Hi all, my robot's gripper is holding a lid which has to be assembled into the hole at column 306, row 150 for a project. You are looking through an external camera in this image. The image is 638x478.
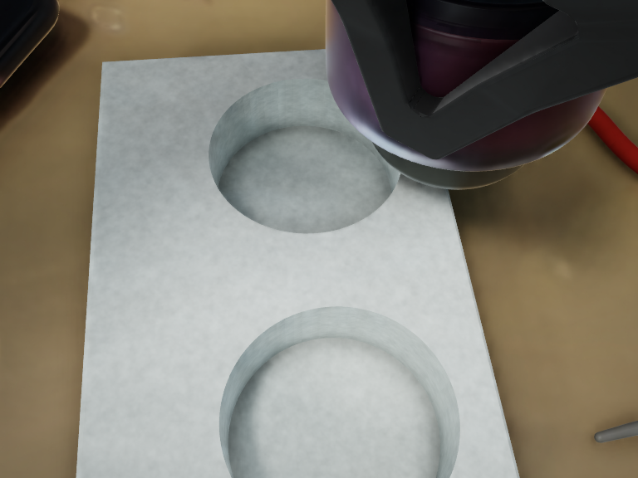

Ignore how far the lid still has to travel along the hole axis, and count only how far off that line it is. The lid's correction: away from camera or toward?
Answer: Toward the camera.

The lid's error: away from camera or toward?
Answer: Away from the camera.

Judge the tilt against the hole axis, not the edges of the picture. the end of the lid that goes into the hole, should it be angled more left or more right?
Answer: left

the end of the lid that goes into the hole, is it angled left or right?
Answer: right

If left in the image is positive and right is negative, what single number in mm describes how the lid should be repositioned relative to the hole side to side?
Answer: +39.3 mm

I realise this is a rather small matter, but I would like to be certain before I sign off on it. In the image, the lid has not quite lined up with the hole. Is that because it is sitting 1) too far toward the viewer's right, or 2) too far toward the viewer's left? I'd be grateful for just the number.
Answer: 1

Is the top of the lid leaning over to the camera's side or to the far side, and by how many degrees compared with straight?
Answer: To the far side, 2 degrees.

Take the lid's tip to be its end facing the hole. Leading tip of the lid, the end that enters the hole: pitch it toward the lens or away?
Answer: Away
